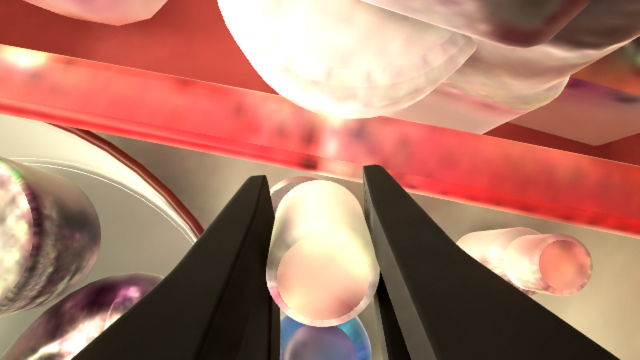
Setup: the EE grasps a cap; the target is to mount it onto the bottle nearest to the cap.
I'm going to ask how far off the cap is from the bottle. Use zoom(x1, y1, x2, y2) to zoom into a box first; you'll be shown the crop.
zoom(200, 120, 380, 300)
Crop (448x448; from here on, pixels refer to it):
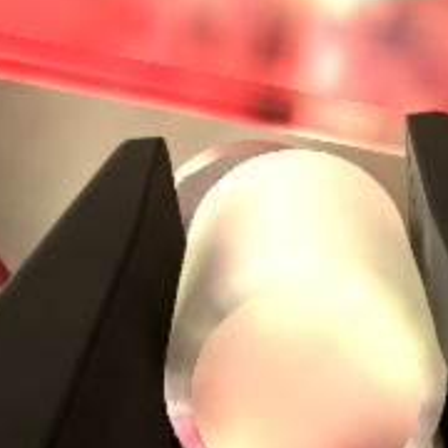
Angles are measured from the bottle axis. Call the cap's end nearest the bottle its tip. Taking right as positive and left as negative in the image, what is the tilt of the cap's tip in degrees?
-2°
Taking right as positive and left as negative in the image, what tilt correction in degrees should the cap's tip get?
2°
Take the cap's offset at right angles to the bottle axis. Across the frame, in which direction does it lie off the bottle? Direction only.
right
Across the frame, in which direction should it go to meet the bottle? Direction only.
left
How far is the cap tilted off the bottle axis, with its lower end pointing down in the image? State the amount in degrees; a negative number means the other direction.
-21
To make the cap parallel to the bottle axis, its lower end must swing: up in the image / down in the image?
down
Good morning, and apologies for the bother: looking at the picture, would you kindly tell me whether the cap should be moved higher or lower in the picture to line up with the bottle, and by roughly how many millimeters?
Higher, by 2 mm
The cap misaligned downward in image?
Yes
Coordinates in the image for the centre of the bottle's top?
[240, 229]
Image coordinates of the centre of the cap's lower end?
[296, 251]
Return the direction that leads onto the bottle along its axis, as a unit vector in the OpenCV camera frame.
[0.00, 0.12, 0.99]
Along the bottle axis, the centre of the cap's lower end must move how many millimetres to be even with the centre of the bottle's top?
Can't tell exactly from nearly end-on: roughly 1 to 13 mm. A look from the side would help.
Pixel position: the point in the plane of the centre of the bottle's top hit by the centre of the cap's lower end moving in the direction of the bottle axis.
[296, 254]
